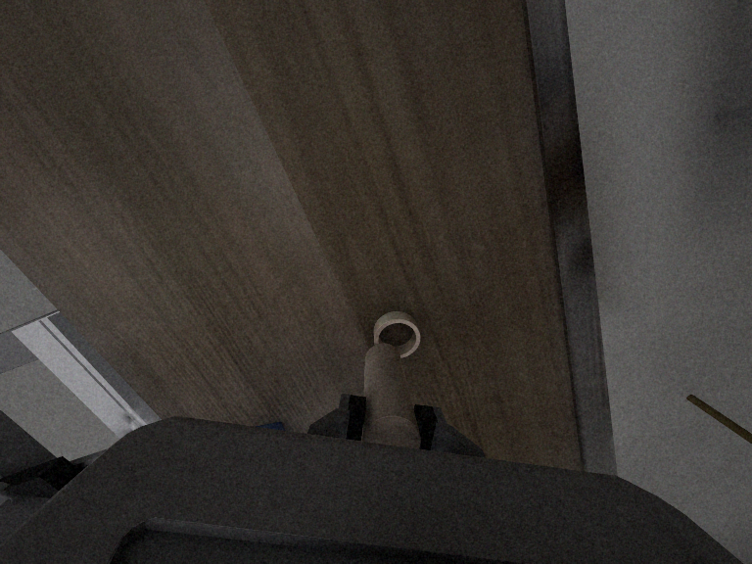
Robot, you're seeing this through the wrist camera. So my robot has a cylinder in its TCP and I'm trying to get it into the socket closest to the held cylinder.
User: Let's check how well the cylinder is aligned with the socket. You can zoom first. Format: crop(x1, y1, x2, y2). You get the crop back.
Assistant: crop(300, 270, 540, 510)
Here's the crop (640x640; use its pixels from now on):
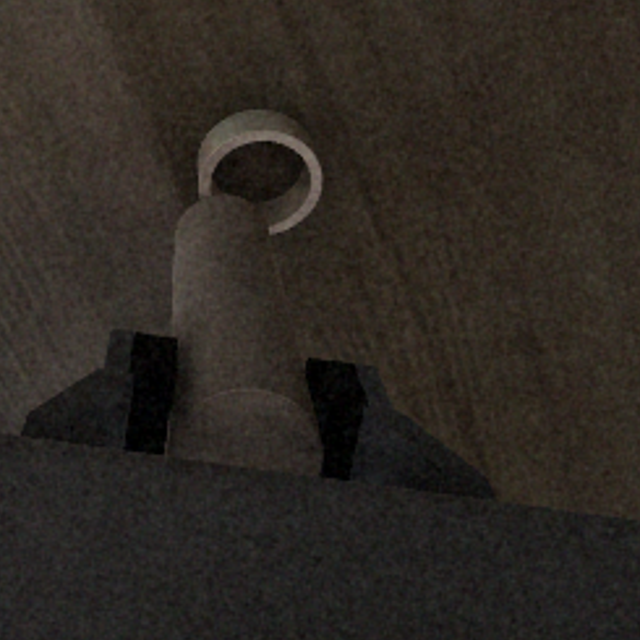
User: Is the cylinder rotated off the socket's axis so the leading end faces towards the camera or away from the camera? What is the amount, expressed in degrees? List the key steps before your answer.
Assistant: If it were straight, the cylinder would be seen about 38° from end-on
It's seen about 27° from end-on
Its rear end leans 38 - 27 = 11° towards the camera, so its leading end points away from the camera
Answer: 11° away
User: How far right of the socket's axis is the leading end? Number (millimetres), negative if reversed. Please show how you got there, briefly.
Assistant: Leading end at [221, 237], socket at [260, 185]
Gap along the axis ≈ 12.9 mm
Pushed straight in, it lands at [219, 212]
Its miss has a component of 44.5 px left
Scale that way ≈ 3.07 px/mm
Offset = 44.5 / 3.07 = 14.5 mm
Answer: -14.5
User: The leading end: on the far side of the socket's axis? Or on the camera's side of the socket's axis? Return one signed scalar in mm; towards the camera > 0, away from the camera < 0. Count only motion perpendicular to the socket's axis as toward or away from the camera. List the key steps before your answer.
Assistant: Leading end at [221, 237], socket at [260, 185]
Gap along the axis ≈ 12.9 mm
Pushed straight in, it lands at [219, 212]
Its miss has a component of 21.7 px away from the camera
Scale that way ≈ 2.58 px/mm
Offset = 21.7 / 2.58 = 8.4 mm
Answer: -8.4
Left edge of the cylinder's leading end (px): [174, 244]
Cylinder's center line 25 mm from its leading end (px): [225, 280]
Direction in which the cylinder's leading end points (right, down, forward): [-0.02, -0.19, 0.98]
